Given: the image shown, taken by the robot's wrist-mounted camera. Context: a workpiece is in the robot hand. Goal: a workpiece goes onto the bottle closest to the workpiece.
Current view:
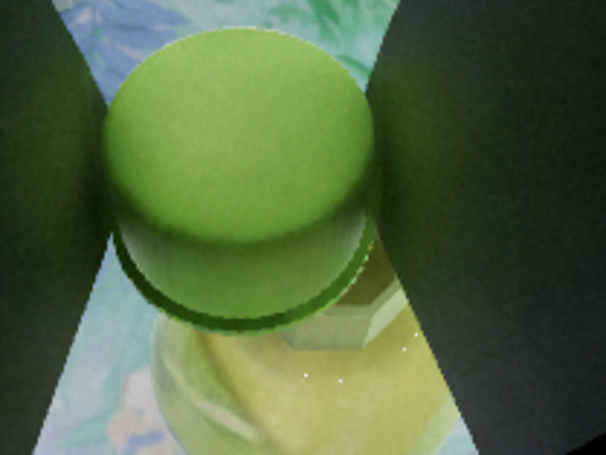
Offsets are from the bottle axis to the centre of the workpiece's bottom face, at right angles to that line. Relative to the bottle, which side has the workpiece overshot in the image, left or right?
Left
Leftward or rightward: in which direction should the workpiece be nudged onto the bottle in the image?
Rightward
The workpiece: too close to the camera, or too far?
Too close
